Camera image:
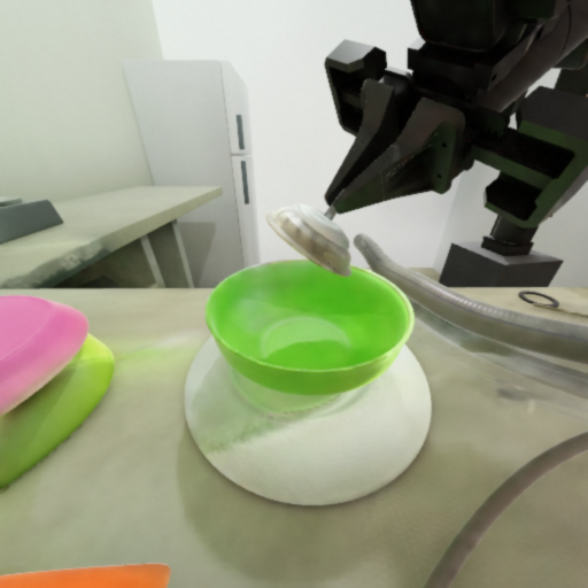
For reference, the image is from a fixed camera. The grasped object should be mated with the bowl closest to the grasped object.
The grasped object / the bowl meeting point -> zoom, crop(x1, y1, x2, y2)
crop(140, 150, 480, 490)
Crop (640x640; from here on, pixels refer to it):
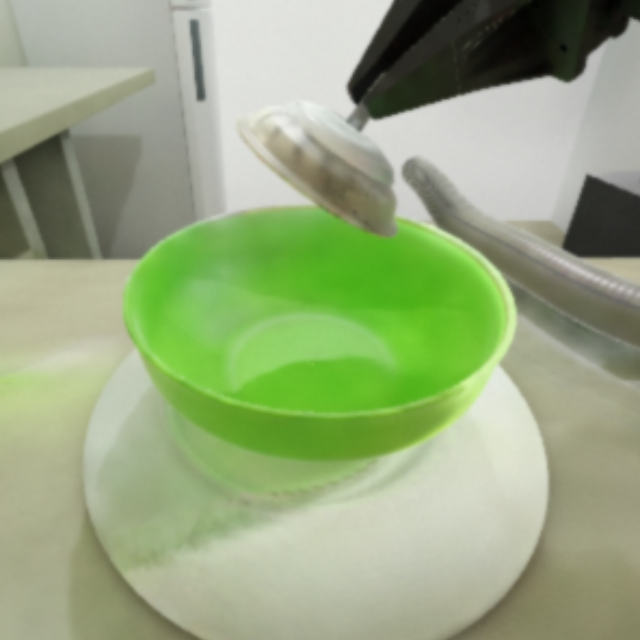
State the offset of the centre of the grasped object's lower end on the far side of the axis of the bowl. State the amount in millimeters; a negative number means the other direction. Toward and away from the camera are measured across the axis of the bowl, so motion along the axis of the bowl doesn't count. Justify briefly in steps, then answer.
Leading end at (318, 175), bowl at (316, 274)
Gap along the axis ≈ 38.1 mm
Pushed straight in, it lands at (316, 254)
Its miss has a component of 19.2 px away from the camera
Scale that way ≈ 1.09 px/mm
Offset = 19.2 / 1.09 = 17.6 mm
Answer: 17.6
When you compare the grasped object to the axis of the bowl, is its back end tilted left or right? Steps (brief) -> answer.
Leading end at (318, 175)
30 mm back along its center line: (362, 114)
If it were straight, that would be at (321, 101)
The difference has a component of 42.0 px right
At about 2.55 px/mm, that's 42.0 / 2.55 = 16.5 mm
Its back end leans asin(16.5 / 30) = 33° that way, so its leading end points left
Answer: right
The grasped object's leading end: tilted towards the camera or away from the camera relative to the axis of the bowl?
towards
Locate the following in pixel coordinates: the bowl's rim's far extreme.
(318, 206)
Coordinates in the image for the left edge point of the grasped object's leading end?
(235, 118)
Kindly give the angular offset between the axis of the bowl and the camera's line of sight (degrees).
60
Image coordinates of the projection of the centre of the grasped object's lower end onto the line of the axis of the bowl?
(318, 190)
